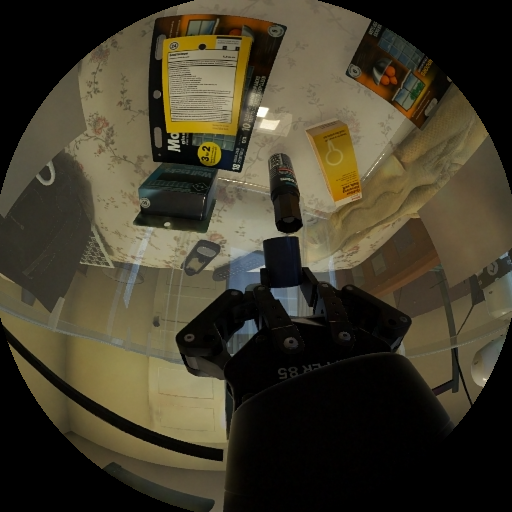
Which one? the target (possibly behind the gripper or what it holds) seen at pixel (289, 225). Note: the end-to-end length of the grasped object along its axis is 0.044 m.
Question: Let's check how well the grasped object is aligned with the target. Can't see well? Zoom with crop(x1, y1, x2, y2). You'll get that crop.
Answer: crop(240, 200, 340, 300)
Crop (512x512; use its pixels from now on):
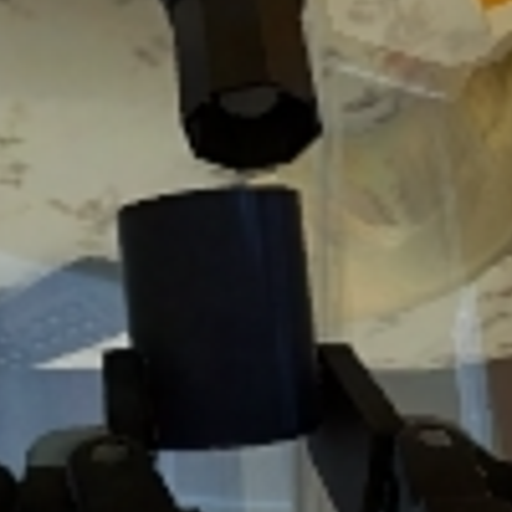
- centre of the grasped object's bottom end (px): (207, 203)
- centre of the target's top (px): (253, 129)
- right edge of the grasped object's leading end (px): (299, 192)
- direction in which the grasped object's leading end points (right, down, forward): [-0.10, -0.99, 0.07]
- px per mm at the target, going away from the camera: 3.2
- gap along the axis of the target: 17.7 mm
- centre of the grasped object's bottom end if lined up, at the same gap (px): (263, 202)
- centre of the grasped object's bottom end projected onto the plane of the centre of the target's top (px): (200, 129)
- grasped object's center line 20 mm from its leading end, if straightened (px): (215, 297)
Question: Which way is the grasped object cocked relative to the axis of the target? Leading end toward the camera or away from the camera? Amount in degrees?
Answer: 26° toward
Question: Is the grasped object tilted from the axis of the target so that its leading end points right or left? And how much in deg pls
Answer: 1° left
